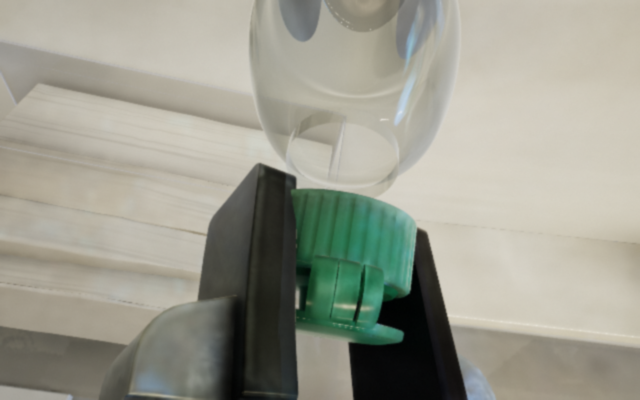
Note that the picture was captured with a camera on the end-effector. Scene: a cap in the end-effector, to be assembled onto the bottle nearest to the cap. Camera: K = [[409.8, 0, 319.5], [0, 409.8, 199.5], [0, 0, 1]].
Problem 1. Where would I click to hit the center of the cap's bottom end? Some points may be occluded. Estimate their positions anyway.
(338, 218)
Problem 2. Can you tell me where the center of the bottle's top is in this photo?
(342, 153)
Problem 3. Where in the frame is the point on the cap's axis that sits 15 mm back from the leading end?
(325, 296)
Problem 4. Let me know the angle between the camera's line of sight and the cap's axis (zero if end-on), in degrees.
72 degrees
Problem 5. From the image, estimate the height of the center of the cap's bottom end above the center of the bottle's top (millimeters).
15.4 mm
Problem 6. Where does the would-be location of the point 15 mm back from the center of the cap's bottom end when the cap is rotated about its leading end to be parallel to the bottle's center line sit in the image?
(331, 288)
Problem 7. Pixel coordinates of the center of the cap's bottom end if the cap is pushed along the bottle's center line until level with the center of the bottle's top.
(343, 162)
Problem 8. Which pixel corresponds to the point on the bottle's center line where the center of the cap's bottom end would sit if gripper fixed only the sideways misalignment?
(336, 209)
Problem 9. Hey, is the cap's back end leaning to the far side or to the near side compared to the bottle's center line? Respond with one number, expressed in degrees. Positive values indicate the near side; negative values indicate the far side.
-20
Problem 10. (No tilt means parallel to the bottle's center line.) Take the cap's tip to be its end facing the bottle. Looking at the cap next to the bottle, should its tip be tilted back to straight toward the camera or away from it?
Its tip should be tilted back away from the camera.
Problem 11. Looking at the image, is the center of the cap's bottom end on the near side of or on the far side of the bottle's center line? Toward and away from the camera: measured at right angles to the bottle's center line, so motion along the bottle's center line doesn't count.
Far side
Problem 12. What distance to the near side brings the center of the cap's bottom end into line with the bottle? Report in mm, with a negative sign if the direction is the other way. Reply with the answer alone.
2.8
